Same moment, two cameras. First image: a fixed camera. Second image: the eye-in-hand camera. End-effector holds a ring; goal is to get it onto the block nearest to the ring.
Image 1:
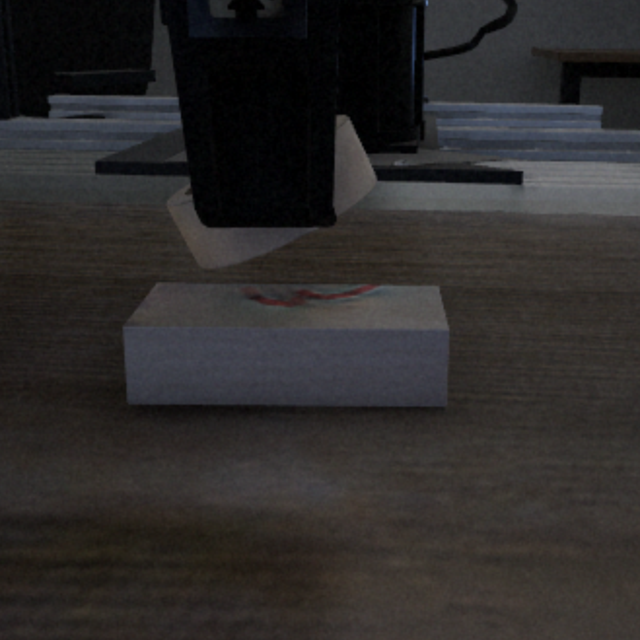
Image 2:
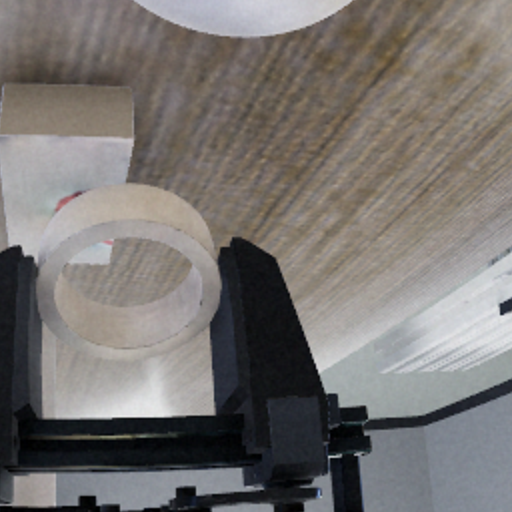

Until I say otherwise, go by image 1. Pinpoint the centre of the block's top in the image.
(292, 303)
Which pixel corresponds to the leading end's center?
(288, 221)
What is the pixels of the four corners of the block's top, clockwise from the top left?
(156, 281), (439, 284), (451, 329), (118, 326)
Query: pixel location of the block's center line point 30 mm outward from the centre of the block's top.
(290, 151)
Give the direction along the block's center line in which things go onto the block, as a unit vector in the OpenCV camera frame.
[-0.02, 0.97, 0.25]
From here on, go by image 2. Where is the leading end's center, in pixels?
(126, 256)
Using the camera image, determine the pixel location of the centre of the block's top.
(62, 211)
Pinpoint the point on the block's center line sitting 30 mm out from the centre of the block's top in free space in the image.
(59, 324)
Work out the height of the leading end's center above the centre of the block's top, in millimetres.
13.2
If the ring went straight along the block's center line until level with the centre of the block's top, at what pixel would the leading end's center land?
(124, 209)
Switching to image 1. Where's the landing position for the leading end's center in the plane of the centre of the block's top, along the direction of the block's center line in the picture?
(289, 282)
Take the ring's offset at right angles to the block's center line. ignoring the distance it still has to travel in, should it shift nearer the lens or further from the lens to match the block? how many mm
nearer the lens, 15.7 mm
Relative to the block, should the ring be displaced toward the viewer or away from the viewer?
Toward the viewer
